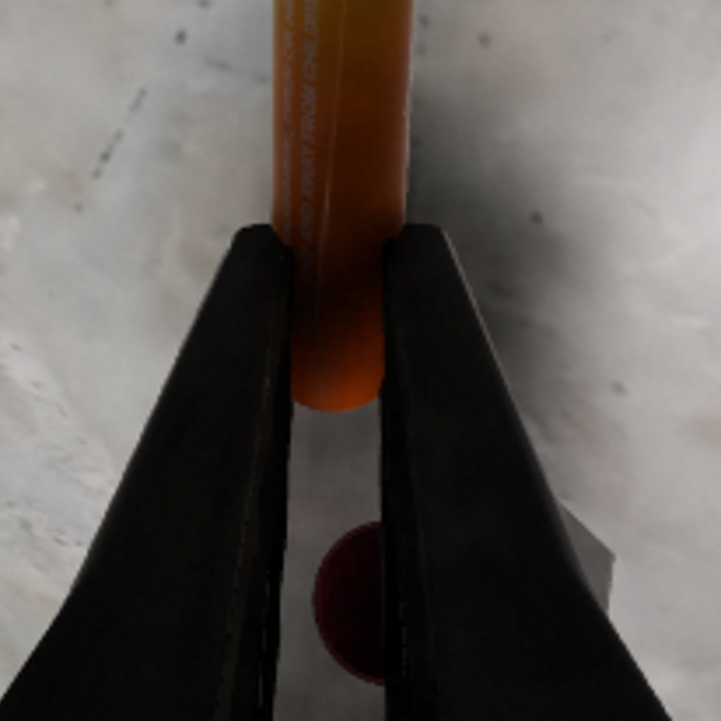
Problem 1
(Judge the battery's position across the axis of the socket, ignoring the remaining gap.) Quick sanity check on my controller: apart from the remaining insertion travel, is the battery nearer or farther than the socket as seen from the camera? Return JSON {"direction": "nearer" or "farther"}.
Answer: {"direction": "farther"}
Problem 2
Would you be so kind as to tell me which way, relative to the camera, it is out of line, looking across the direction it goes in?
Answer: Away from the camera
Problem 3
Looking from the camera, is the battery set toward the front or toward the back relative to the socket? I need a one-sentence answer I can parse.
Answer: It is set toward the back.
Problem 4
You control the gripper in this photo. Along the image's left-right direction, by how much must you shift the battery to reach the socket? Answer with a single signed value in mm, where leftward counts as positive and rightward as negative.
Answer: -5.3 mm
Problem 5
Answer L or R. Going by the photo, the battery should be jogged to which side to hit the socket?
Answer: R
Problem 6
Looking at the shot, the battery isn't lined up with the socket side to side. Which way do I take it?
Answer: Right
